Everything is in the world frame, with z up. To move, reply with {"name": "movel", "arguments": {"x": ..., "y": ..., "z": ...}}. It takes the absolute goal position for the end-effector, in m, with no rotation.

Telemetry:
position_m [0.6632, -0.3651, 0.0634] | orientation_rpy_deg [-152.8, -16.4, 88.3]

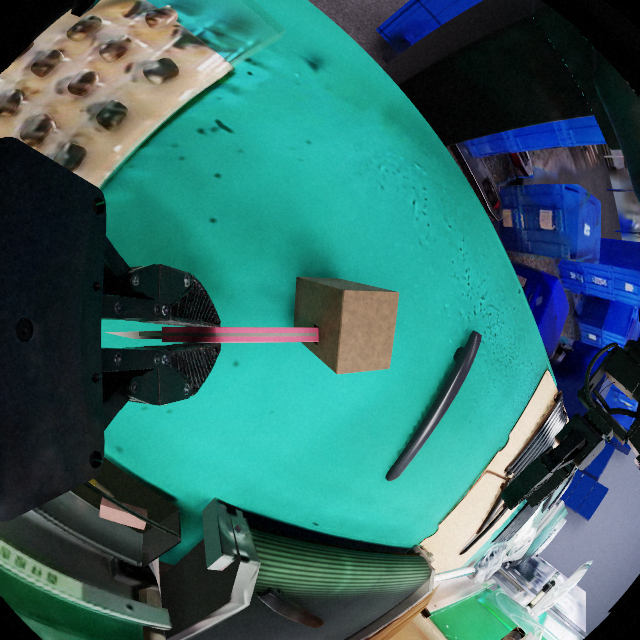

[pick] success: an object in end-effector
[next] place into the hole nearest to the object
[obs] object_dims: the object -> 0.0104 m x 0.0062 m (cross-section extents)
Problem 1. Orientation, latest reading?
[-152.8, -16.4, 88.3]
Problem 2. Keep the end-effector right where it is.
{"name": "movel", "arguments": {"x": 0.6632, "y": -0.3651, "z": 0.0634}}
